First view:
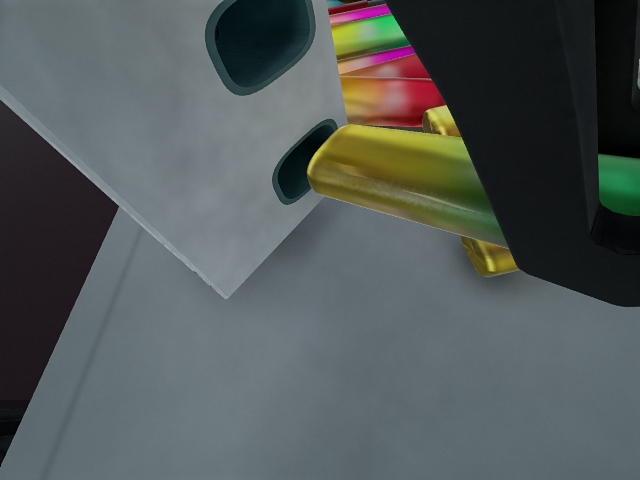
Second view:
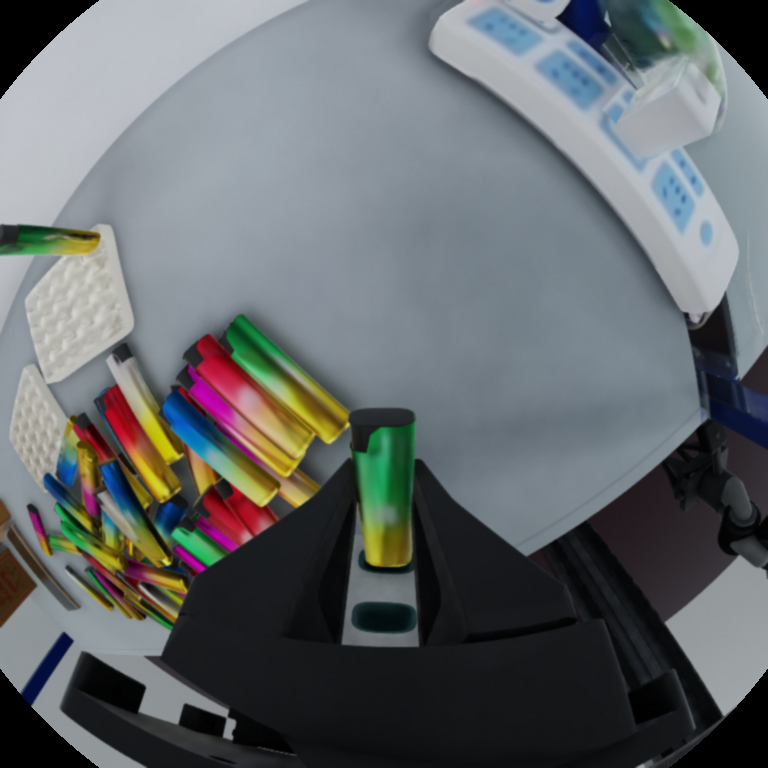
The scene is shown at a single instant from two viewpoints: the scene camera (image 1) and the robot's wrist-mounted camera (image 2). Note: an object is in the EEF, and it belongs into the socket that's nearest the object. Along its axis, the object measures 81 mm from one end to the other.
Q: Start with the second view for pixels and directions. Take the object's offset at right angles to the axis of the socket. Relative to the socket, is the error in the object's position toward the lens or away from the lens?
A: Toward the lens

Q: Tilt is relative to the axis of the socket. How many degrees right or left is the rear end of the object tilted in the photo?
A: 5° left.

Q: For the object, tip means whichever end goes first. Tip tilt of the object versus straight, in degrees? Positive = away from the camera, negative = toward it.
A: +2°

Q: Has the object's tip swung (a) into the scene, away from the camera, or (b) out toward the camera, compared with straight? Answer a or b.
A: a

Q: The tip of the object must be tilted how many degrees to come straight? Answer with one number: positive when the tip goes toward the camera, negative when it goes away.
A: +2°
